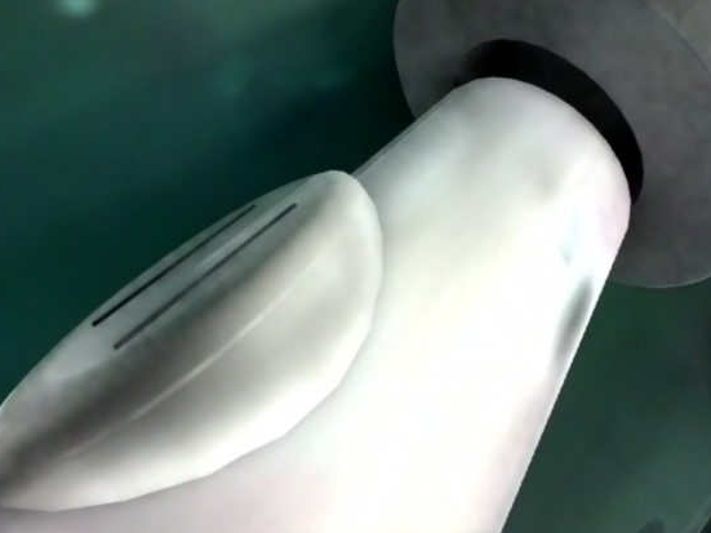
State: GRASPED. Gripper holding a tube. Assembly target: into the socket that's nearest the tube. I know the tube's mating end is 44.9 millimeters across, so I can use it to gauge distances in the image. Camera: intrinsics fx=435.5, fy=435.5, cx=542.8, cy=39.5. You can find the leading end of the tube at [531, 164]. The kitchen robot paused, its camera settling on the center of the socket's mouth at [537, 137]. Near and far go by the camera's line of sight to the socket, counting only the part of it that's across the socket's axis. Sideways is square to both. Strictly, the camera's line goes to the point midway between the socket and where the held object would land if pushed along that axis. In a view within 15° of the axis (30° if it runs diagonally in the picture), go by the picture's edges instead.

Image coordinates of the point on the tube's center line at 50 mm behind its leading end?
[329, 433]

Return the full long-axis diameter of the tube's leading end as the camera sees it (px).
212 px

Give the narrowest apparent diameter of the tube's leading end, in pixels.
133 px

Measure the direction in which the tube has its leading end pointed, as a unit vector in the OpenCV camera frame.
[0.47, -0.43, 0.77]

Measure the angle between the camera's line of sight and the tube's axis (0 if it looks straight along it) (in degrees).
52.3°

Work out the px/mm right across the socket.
4.9

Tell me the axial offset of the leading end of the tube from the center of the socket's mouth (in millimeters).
2.6 mm

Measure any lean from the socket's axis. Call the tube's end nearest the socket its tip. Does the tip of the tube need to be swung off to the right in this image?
Yes.

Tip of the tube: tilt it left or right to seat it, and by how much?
Right by 1.9°

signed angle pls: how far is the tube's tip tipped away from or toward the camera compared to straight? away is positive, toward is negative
+5.0°

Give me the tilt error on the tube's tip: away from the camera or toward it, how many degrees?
Away from the camera, 5.0°

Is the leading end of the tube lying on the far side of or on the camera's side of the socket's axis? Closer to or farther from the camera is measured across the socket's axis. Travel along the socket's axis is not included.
Far side

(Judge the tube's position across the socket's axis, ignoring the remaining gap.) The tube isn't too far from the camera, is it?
Yes, it is.

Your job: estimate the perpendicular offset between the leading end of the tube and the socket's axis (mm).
5.8 mm

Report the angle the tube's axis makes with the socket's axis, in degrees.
5.3°
